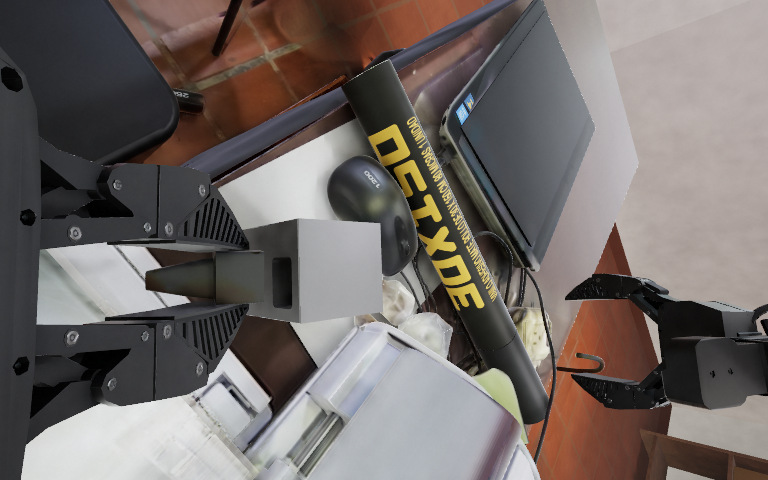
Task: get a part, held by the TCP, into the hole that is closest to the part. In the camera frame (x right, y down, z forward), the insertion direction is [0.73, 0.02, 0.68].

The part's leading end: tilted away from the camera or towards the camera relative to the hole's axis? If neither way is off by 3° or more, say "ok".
towards
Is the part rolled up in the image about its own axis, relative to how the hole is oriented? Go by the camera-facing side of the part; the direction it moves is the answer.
no
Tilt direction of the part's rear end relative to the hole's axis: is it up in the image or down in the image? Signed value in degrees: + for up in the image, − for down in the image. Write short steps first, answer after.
Leading end at (261, 275)
30 mm back along its center line: (194, 278)
If it were straight, that would be at (197, 278)
The difference has a component of 0.6 px up in the image
At about 2.22 px/mm, that's 0.6 / 2.22 = 0.3 mm
Its rear end leans asin(0.3 / 30) = 1° that way, so its leading end points down in the image
Answer: 1
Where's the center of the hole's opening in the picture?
(281, 282)
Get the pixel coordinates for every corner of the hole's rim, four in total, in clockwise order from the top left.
(272, 257), (291, 256), (292, 309), (272, 307)
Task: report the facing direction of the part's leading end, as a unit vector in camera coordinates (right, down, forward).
[0.91, -0.01, 0.40]
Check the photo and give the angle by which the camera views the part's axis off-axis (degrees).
83
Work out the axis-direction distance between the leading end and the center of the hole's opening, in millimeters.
10.8
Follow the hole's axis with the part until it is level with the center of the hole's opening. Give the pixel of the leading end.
(281, 274)
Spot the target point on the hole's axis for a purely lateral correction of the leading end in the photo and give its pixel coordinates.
(261, 283)
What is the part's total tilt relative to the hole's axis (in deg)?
19
